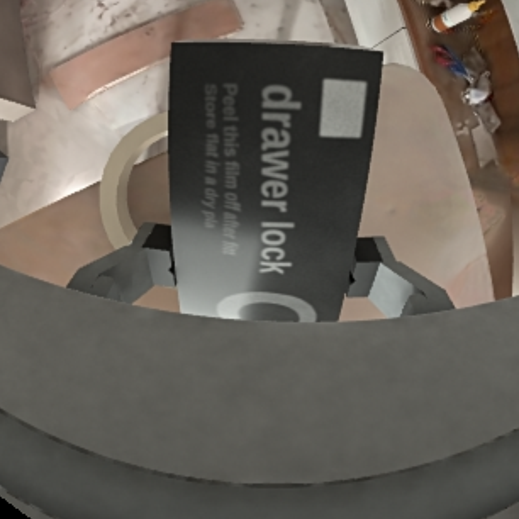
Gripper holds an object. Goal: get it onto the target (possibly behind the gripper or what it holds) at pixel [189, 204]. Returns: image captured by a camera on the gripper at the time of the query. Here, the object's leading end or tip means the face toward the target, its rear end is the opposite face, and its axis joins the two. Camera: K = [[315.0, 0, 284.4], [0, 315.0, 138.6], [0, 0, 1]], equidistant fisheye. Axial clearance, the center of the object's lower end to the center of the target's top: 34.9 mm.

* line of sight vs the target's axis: 9 degrees
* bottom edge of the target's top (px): (193, 291)
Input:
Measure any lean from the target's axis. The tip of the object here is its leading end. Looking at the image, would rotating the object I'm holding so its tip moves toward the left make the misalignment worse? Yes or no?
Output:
No
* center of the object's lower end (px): (258, 238)
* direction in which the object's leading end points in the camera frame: [-0.03, -0.35, 0.94]
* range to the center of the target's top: 15.5 cm
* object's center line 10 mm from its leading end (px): (257, 255)
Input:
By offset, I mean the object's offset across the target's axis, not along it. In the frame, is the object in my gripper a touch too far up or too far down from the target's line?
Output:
down
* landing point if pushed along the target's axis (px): (246, 220)
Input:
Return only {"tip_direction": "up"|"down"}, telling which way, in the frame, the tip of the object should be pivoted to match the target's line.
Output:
{"tip_direction": "down"}
